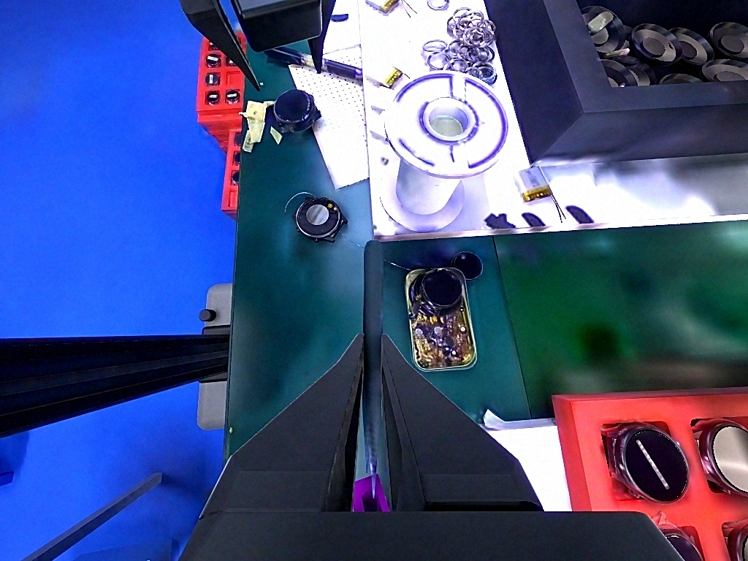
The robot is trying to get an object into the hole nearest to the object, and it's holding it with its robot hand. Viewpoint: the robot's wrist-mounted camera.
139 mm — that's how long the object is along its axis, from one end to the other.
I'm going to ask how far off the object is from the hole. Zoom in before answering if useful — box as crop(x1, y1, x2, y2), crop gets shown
crop(250, 361, 450, 561)
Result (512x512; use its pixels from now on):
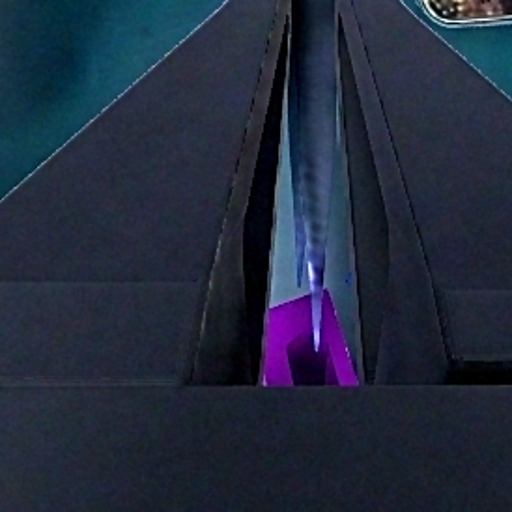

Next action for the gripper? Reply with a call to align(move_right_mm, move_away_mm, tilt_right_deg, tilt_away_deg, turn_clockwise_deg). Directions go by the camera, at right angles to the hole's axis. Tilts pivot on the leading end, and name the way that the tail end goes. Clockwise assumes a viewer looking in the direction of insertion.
align(2.3, -5.9, 1, -6, 0)
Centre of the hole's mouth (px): (315, 379)
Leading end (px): (307, 316)
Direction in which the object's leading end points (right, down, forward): [-0.02, 0.98, 0.19]
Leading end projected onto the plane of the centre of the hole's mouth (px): (306, 346)
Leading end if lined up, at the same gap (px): (316, 348)
